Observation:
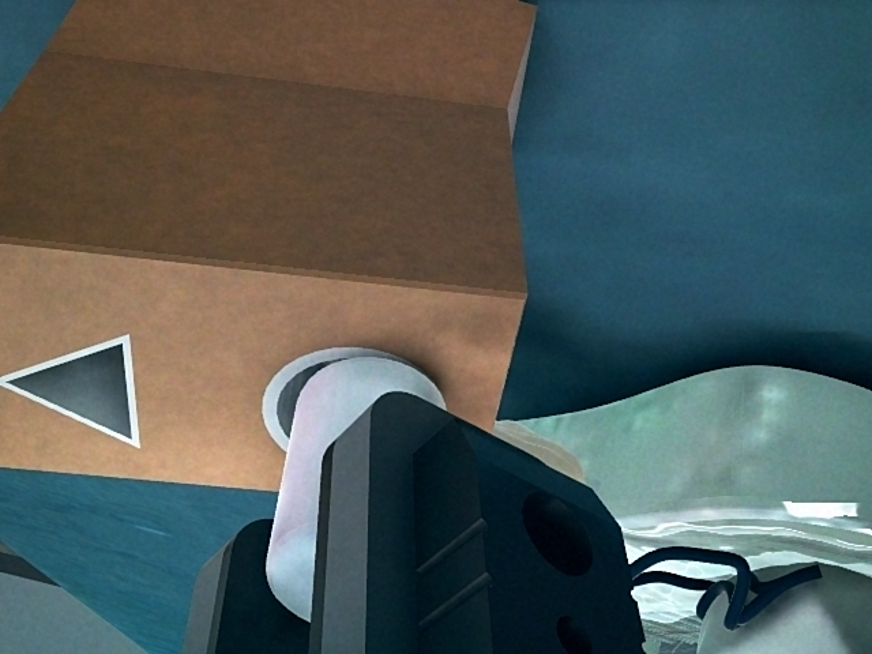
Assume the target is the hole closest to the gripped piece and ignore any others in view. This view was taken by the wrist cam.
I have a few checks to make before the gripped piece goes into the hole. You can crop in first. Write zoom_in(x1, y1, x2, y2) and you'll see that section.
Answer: zoom_in(180, 200, 520, 540)
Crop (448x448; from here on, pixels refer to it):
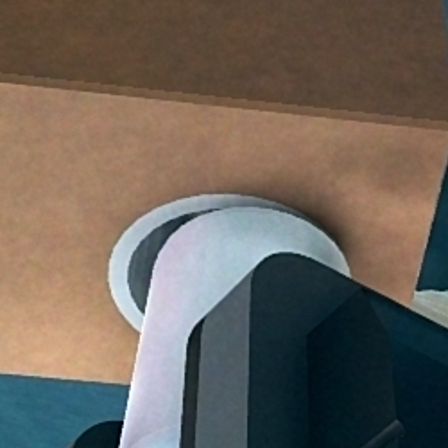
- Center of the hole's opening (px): [230, 284]
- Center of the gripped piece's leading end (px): [253, 272]
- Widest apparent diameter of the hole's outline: 204 px
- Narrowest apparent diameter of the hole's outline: 142 px
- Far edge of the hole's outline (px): [225, 351]
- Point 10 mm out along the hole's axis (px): [220, 386]
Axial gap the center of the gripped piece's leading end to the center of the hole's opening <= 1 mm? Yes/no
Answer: Yes
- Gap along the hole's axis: 1 mm
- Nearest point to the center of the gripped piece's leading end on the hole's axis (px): [229, 290]
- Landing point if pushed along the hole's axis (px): [254, 265]
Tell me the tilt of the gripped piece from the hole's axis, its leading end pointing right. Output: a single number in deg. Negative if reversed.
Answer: 1
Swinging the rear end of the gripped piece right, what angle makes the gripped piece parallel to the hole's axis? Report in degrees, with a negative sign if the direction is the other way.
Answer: 1
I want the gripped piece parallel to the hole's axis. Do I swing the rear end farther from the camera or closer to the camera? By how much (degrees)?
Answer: 0°
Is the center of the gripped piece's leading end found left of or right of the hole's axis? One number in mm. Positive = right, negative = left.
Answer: 2
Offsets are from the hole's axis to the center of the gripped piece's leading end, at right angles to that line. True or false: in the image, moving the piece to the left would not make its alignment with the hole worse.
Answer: True
